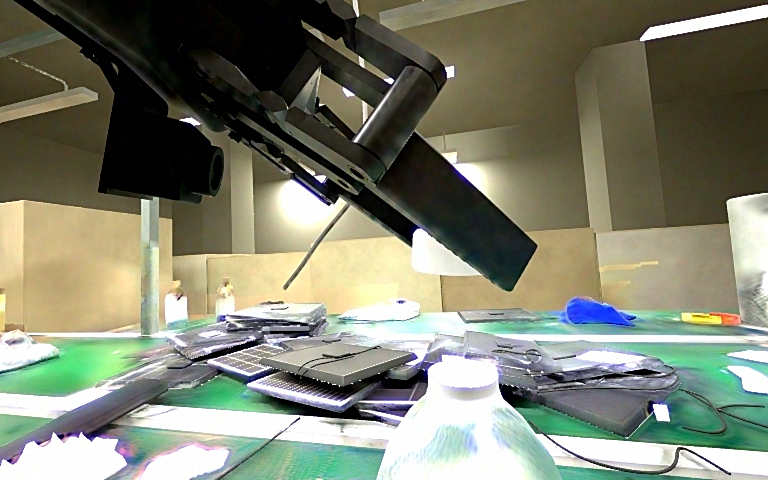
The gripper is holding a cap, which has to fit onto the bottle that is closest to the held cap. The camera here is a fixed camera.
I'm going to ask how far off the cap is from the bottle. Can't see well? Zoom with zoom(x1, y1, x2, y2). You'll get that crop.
zoom(340, 200, 600, 460)
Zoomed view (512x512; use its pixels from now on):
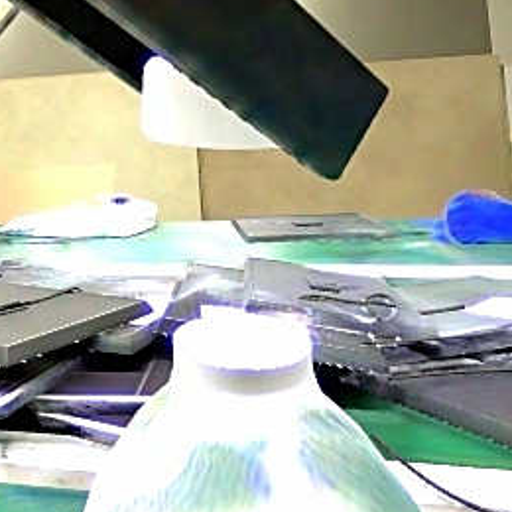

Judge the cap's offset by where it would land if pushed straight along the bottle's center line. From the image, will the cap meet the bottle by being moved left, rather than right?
No

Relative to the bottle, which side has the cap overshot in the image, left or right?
Left

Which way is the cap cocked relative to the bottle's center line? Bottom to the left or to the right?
Left

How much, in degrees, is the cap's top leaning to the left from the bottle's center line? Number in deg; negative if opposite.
-4

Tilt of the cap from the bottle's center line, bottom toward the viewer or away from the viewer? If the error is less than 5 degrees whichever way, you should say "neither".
Away

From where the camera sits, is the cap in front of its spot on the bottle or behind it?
in front

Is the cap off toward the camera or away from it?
toward

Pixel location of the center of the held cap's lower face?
(222, 134)

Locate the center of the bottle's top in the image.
(240, 339)

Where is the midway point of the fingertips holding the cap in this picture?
(278, 115)

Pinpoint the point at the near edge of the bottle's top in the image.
(242, 369)

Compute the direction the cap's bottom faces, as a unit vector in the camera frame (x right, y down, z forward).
[0.01, 1.00, 0.07]

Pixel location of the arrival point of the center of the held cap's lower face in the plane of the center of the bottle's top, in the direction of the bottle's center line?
(237, 346)
